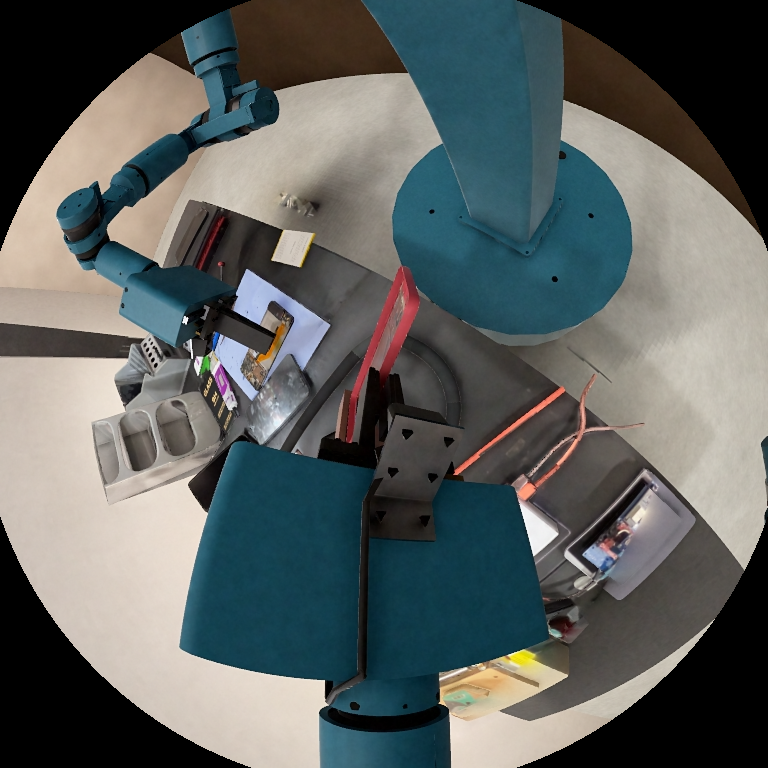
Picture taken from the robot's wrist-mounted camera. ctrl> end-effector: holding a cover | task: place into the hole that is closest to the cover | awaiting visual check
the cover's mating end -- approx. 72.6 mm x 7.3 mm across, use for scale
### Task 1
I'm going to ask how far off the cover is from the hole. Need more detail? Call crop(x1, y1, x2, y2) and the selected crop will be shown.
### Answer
crop(230, 210, 540, 520)
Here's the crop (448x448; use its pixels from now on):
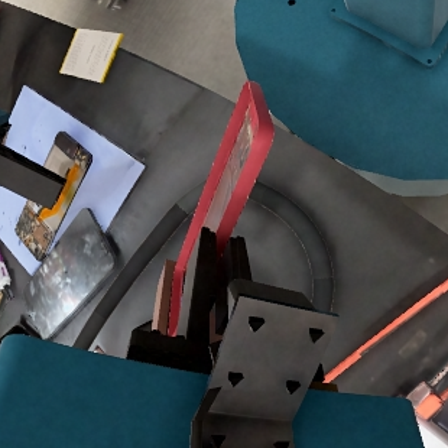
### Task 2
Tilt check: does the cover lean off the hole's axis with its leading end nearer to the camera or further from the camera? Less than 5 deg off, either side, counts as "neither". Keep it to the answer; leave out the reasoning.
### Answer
neither
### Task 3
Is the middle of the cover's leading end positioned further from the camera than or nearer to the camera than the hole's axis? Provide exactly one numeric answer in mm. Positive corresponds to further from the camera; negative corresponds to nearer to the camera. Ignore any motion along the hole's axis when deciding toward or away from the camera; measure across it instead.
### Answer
4.2
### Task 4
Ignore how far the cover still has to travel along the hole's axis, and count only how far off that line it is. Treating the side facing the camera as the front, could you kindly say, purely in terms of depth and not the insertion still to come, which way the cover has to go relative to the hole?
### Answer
Toward the front
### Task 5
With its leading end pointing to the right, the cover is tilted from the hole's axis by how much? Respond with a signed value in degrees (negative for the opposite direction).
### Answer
-1
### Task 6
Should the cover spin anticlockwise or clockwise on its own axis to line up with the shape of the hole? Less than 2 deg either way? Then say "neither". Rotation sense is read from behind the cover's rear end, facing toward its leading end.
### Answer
neither
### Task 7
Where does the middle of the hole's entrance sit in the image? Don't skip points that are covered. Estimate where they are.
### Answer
(175, 324)
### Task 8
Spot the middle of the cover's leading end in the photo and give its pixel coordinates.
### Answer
(175, 309)
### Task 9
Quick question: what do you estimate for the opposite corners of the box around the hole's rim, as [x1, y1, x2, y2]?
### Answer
[163, 283, 185, 372]
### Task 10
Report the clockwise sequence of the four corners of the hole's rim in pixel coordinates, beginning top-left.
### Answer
(172, 283), (185, 286), (178, 372), (163, 369)
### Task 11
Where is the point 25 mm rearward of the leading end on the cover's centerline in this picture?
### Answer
(185, 284)
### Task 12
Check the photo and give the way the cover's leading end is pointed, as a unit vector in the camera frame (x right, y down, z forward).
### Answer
[-0.33, 0.72, 0.61]
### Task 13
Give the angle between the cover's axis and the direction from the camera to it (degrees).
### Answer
42
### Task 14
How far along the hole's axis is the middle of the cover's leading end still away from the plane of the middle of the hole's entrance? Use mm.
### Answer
10.4 mm
